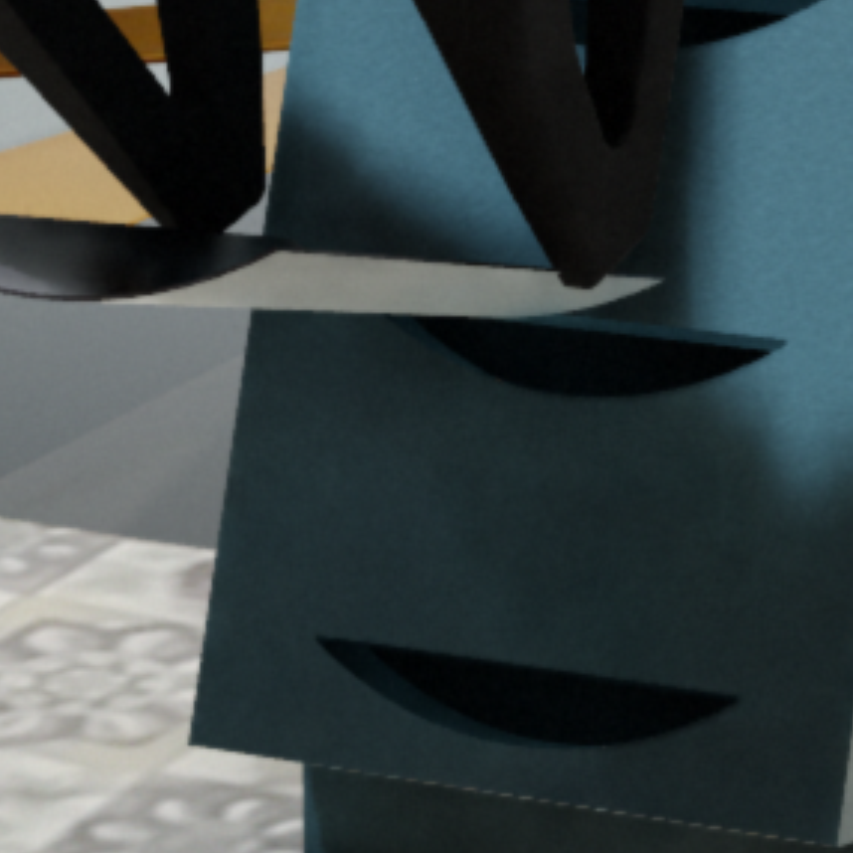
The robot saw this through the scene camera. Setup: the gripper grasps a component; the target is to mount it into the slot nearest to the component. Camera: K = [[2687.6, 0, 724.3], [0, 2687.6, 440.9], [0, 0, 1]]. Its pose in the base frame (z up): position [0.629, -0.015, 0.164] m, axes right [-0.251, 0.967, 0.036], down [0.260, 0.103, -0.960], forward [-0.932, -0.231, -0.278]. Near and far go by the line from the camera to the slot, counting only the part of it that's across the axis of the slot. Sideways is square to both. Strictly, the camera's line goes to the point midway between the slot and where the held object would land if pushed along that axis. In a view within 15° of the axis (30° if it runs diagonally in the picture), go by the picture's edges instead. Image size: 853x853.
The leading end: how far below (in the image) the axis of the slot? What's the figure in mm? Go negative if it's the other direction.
-3.0

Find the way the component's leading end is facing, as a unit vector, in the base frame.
[-0.96, 0.16, -0.22]

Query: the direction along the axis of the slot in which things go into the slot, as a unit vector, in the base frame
[-0.94, 0.00, -0.34]

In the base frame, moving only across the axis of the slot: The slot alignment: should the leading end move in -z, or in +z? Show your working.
Move down in the image ≈ 3.0 mm, along [0.33, -0.29, -0.90]
Move away from the camera ≈ -12.8 mm, along [-0.10, -0.96, 0.27]
z: 3.0 × -0.9 + -12.8 × 0.27 = -6.2 mm
=> -z

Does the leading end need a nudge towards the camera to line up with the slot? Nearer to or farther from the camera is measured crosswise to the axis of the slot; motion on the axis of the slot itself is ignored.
Yes

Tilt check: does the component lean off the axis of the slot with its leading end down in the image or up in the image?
Up

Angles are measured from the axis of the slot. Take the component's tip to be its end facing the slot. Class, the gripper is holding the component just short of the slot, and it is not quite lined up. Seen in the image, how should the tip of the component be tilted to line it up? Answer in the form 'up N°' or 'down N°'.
down 10°

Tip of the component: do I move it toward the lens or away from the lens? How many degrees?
Away from the lens, 7°

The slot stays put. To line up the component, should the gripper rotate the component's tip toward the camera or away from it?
Rotate the tip 7° away from the camera.

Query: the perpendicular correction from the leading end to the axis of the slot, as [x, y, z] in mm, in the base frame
[2.2, 11.3, -6.2]

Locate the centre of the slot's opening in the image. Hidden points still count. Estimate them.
x=566, y=355

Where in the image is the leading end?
x=468, y=285

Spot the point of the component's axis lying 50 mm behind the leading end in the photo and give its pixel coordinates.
x=232, y=271

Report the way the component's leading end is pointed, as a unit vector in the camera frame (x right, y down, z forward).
[0.39, -0.02, 0.92]

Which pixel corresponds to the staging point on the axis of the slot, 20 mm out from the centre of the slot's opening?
x=516, y=334

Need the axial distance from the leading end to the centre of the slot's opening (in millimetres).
5.6 mm

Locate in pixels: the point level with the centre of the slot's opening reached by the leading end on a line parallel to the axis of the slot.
x=483, y=292

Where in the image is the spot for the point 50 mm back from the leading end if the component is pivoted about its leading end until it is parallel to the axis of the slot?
x=311, y=215
